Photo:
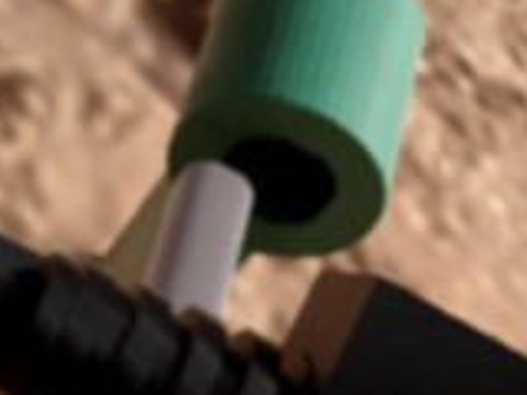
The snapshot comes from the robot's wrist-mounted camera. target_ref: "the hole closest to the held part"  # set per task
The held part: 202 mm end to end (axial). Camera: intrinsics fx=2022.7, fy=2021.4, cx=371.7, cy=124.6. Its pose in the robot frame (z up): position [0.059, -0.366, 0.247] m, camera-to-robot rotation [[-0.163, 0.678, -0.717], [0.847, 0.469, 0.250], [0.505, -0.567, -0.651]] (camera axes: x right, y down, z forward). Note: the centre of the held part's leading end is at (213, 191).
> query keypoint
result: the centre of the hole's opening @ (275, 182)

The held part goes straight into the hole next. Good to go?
No. Swing the held part's tail end 4° away from the camera, pivoting on its leading end. Shift the held part 7.3 mm right and 3.3 mm away from the camera. Then slide it straight in.
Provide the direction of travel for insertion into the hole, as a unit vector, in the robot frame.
[-1.00, 0.00, 0.00]
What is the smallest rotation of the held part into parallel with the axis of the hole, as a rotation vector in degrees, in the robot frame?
[0, 4, 0]
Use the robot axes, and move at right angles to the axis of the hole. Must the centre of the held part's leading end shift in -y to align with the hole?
no
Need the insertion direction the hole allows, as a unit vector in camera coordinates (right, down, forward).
[0.16, -0.68, 0.72]
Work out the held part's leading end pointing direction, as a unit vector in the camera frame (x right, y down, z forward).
[0.12, -0.64, 0.76]
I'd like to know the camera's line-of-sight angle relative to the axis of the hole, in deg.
46°
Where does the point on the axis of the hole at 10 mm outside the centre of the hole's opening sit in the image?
(259, 237)
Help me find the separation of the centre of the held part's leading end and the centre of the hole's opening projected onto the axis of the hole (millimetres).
7.7 mm
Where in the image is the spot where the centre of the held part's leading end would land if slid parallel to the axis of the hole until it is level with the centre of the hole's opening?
(226, 149)
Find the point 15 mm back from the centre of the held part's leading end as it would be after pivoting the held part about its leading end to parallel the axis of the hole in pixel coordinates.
(185, 278)
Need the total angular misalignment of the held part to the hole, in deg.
4°
